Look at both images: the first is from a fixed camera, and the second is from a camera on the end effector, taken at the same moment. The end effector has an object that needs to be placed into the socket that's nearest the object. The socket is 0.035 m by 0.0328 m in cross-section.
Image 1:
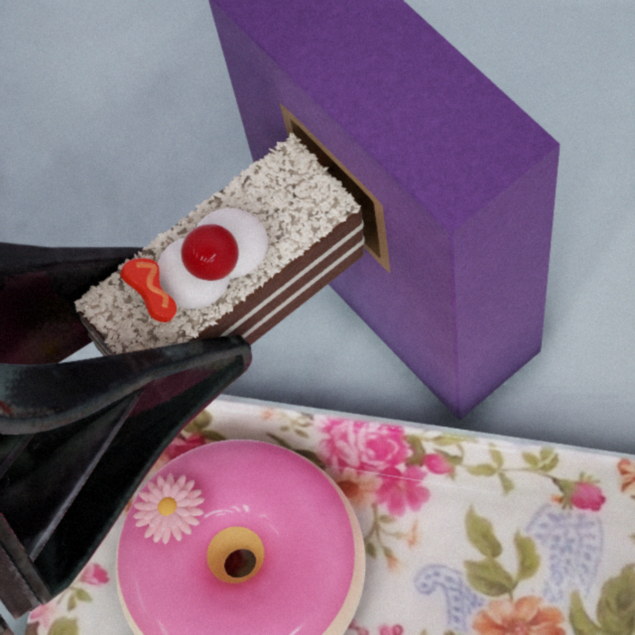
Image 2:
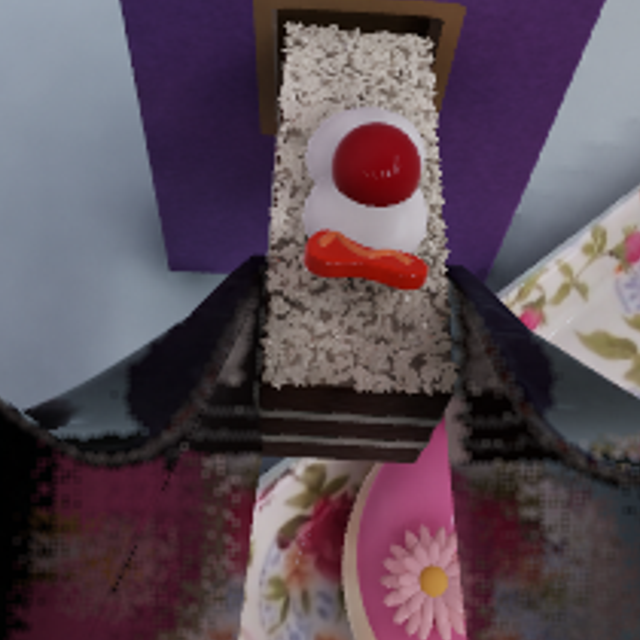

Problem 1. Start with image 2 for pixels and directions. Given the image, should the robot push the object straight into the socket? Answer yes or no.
No. Roll the object 3 degrees anticlockwise, as seen from its rear end. Then push it straight in.
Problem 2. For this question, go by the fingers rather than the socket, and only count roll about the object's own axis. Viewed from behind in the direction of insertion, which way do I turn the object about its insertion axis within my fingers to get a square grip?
Anticlockwise
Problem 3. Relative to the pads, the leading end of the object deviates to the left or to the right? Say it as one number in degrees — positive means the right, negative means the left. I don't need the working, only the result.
-1
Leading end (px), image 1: [331, 192]
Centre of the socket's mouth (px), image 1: [336, 190]
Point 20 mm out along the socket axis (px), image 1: [278, 237]
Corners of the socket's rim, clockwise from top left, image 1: [289, 117], [373, 200], [381, 260], [304, 181]
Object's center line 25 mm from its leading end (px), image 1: [257, 249]
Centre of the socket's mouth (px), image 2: [351, 74]
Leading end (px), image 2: [349, 79]
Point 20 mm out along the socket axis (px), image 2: [352, 151]
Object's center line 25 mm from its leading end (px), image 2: [349, 177]
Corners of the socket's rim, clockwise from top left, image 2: [272, 7], [445, 16], [418, 131], [271, 124]
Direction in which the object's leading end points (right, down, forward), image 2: [0.01, -0.78, 0.62]
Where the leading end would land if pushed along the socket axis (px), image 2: [349, 74]
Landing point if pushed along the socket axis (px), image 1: [335, 189]
